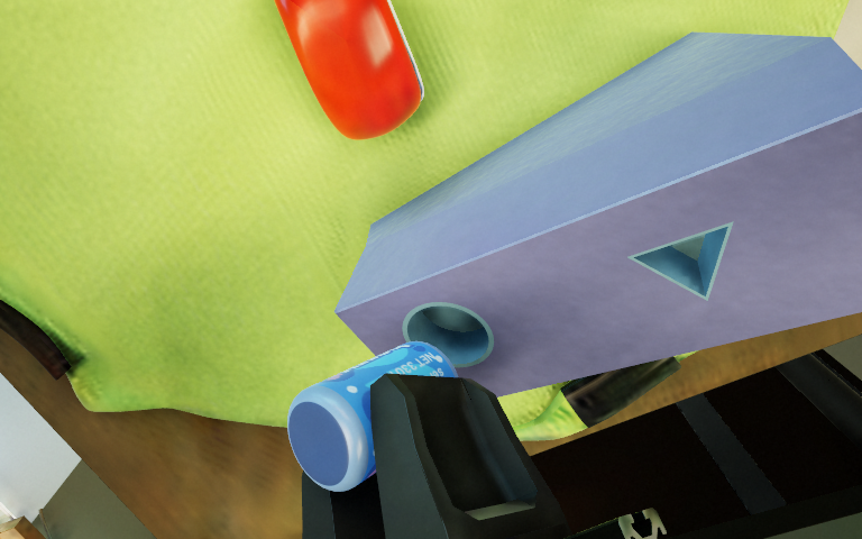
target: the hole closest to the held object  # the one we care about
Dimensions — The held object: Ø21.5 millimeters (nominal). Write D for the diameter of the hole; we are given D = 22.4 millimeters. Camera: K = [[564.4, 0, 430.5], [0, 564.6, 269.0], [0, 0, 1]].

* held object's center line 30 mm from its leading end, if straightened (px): (399, 493)
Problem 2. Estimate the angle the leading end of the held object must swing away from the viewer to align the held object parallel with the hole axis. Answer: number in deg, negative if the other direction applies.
-20
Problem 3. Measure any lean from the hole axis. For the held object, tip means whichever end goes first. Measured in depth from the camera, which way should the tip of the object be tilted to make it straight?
Toward the camera
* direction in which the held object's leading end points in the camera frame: [0.59, -0.18, 0.79]
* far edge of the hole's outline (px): (440, 362)
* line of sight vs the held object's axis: 43°
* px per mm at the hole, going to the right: 3.7
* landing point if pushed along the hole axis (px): (442, 333)
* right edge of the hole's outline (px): (488, 347)
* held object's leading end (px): (430, 380)
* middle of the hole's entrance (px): (447, 336)
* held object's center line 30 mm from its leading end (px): (343, 430)
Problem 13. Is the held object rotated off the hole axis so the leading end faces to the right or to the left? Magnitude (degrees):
right, 29°
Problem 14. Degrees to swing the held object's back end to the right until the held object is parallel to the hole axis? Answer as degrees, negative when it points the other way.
29
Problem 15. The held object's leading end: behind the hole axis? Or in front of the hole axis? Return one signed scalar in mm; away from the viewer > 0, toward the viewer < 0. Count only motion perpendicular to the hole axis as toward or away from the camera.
-1
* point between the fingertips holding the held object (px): (381, 406)
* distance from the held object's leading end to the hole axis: 2 mm
